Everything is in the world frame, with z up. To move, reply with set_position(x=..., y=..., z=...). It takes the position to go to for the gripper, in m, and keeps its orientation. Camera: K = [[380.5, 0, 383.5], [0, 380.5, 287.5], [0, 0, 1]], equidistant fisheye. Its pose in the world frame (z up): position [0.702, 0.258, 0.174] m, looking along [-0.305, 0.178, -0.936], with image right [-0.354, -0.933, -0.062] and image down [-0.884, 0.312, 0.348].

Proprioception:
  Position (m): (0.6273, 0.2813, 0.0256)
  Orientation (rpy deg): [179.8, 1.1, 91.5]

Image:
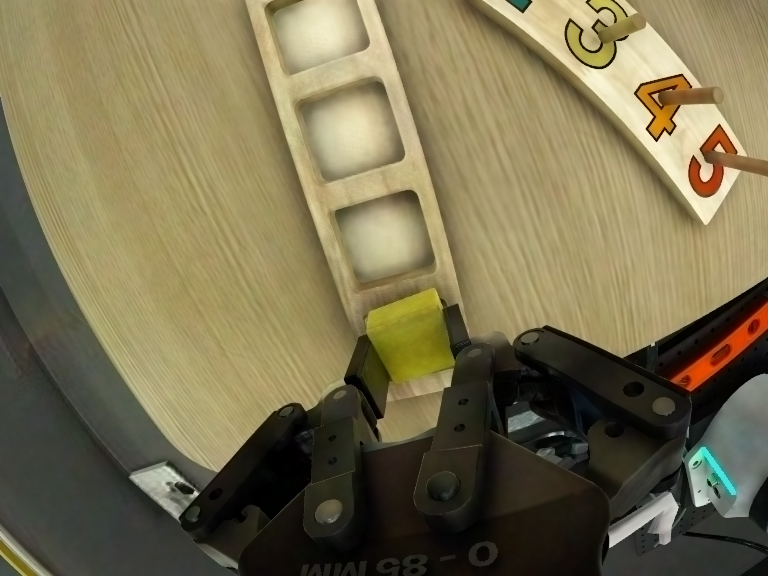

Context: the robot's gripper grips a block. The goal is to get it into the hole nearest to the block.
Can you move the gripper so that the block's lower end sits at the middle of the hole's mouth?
set_position(x=0.6165, y=0.2848, z=0.0196)
